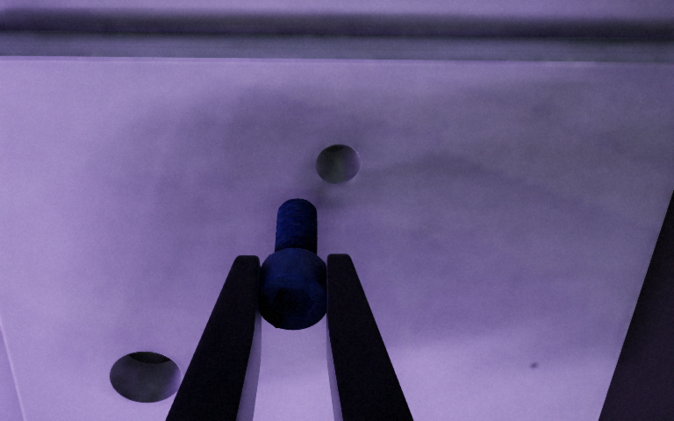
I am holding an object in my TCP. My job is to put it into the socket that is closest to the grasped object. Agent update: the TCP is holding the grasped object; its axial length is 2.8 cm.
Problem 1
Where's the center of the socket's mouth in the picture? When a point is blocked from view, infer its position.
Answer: (338, 164)
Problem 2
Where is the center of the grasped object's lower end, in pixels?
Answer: (297, 213)
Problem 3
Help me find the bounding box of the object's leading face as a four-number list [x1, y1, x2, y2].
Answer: [277, 196, 317, 230]
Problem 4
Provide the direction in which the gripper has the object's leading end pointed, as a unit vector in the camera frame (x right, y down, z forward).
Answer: [-0.01, -0.54, 0.84]
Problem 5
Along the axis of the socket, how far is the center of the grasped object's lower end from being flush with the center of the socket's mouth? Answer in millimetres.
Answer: 6 mm
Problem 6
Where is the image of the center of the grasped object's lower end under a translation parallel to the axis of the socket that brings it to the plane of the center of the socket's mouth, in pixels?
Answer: (296, 198)
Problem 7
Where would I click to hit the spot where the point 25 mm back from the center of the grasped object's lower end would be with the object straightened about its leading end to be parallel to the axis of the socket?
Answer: (303, 289)
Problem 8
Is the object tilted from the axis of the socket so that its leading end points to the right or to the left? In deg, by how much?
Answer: Right, 4°
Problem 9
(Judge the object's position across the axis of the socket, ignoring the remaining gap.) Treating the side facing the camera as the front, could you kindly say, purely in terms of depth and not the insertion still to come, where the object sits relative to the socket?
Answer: Behind it
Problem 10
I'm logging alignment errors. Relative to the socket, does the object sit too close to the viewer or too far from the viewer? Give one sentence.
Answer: It sits too far from the viewer.
